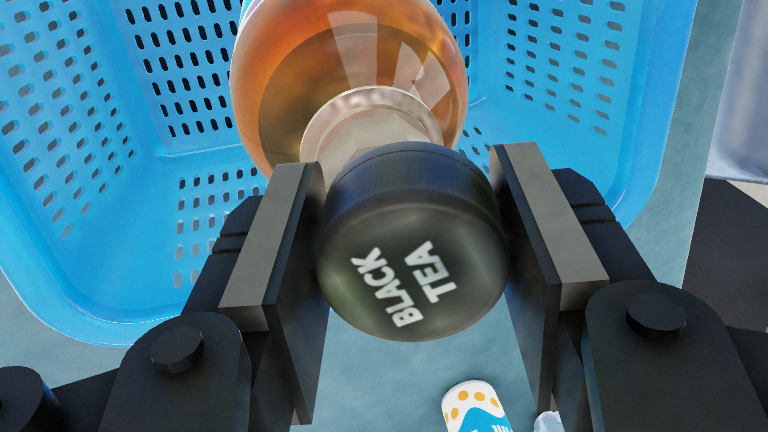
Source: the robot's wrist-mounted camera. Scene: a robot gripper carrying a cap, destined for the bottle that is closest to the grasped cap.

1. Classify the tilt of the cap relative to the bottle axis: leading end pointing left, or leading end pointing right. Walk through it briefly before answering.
Leading end at [410, 218]
10 mm back along its center line: [411, 253]
If it were straight, that would be at [424, 252]
The difference has a component of 12.5 px left
At about 6.31 px/mm, that's 12.5 / 6.31 = 2.0 mm
Its back end leans asin(2.0 / 10) = 12° that way, so its leading end points right
Answer: right
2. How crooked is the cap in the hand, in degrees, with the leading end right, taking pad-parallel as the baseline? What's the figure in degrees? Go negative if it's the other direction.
0
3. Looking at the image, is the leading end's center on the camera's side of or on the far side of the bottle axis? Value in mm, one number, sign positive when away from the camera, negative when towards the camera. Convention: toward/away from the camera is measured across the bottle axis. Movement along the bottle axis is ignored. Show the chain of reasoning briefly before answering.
Leading end at [410, 218], bottle at [388, 198]
Gap along the axis ≈ 11.2 mm
Pushed straight on, it lands at [397, 186]
Its miss has a component of 7.6 px towards the camera
Scale that way ≈ 4.39 px/mm
Offset = 7.6 / 4.39 = 1.7 mm
Answer: -1.7
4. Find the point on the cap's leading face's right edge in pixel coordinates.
[495, 195]
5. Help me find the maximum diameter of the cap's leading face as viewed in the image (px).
173
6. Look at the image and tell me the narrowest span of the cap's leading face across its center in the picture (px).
143
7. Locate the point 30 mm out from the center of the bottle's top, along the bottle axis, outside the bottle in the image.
[426, 302]
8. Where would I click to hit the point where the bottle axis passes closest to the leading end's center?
[400, 230]
